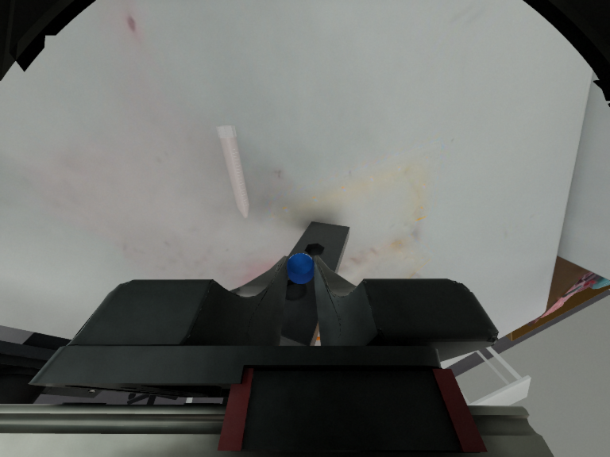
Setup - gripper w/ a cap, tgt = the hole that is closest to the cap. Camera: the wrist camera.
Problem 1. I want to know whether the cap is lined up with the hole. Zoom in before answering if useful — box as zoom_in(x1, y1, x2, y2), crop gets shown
zoom_in(260, 230, 360, 330)
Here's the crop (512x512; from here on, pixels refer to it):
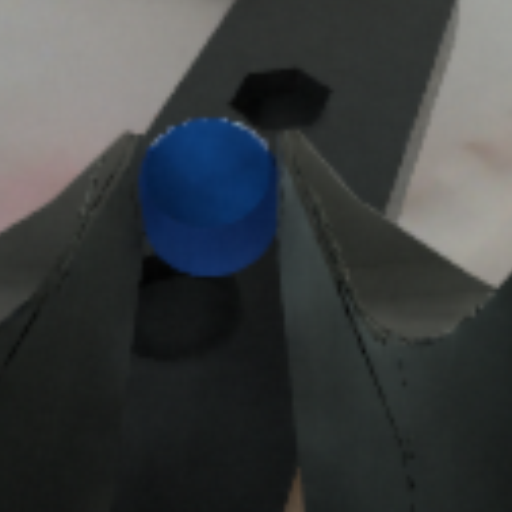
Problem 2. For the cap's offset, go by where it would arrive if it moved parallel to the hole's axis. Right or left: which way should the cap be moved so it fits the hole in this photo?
left
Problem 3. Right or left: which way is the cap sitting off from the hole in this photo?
right
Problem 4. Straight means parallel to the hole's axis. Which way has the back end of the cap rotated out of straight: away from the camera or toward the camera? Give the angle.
Toward the camera, 15°
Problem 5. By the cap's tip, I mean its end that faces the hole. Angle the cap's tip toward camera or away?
toward
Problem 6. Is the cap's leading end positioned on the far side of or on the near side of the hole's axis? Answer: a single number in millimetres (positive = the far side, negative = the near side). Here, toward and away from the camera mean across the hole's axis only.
-4
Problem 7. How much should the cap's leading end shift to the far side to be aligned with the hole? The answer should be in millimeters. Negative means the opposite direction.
+4
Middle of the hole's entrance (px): (173, 301)
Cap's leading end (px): (211, 212)
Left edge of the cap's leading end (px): (143, 221)
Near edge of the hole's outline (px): (178, 359)
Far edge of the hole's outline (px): (168, 250)
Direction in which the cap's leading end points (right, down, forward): [0.03, 0.67, 0.74]
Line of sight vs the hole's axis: 40 degrees
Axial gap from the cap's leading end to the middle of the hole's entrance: 24 mm
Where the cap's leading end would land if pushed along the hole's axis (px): (220, 313)
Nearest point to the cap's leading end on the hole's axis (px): (159, 201)
